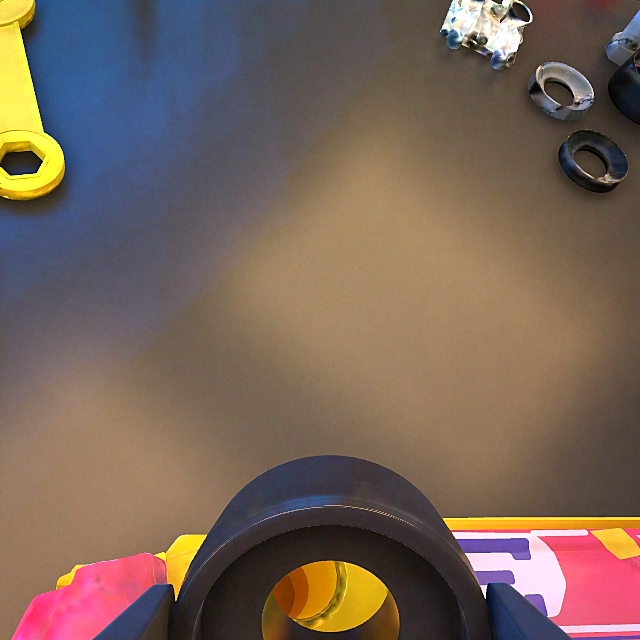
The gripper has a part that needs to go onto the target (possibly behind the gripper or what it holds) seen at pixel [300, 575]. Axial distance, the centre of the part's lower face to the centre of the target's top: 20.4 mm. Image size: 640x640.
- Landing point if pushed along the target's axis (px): [303, 586]

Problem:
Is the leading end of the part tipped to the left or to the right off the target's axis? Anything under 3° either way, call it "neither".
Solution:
Right

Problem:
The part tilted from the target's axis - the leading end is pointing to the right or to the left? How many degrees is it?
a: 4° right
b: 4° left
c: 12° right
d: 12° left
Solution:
c

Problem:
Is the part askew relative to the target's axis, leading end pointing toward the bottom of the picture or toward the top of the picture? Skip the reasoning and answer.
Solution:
Up

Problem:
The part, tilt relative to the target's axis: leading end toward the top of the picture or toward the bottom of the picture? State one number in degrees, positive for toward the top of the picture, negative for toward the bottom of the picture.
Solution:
36
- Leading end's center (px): [330, 574]

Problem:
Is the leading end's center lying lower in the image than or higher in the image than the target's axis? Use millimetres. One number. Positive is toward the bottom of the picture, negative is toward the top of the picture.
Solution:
2.1

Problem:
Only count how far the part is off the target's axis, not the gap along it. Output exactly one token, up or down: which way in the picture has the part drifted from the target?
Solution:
down
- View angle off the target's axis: 14°

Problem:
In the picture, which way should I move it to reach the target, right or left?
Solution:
left
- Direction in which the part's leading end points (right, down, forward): [0.01, -0.14, 0.99]
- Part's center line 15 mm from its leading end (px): [330, 625]
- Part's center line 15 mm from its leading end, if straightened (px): [355, 563]
